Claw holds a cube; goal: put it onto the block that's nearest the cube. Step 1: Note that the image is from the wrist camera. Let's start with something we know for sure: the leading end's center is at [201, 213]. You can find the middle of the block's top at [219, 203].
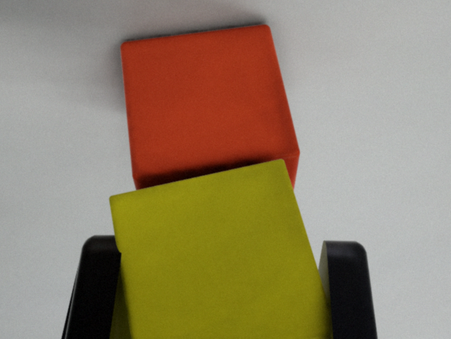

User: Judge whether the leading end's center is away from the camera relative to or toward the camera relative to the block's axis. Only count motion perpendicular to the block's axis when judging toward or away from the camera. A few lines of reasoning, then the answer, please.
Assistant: Leading end at [201, 213], block at [219, 203]
Gap along the axis ≈ 3.6 mm
Pushed straight on, it lands at [198, 195]
Its miss has a component of 11.7 px toward the camera
Scale that way ≈ 2.29 px/mm
Offset = 11.7 / 2.29 = 5.1 mm
Answer: Toward

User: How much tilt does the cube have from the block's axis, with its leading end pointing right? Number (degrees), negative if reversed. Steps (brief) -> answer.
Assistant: Leading end at [201, 213]
20 mm back along its center line: [226, 320]
If it were straight, that would be at [219, 322]
The difference has a component of 7.1 px right
At about 6.01 px/mm, that's 7.1 / 6.01 = 1.2 mm
Its tail end leans asin(1.2 / 20) = 3° that way, so its leading end points left
Answer: -3
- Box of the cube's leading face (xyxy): [107, 157, 283, 260]
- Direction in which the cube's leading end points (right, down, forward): [-0.24, -0.83, 0.50]
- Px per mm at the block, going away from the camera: 2.2
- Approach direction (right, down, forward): [-0.18, -0.84, 0.51]
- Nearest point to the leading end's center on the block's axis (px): [223, 220]
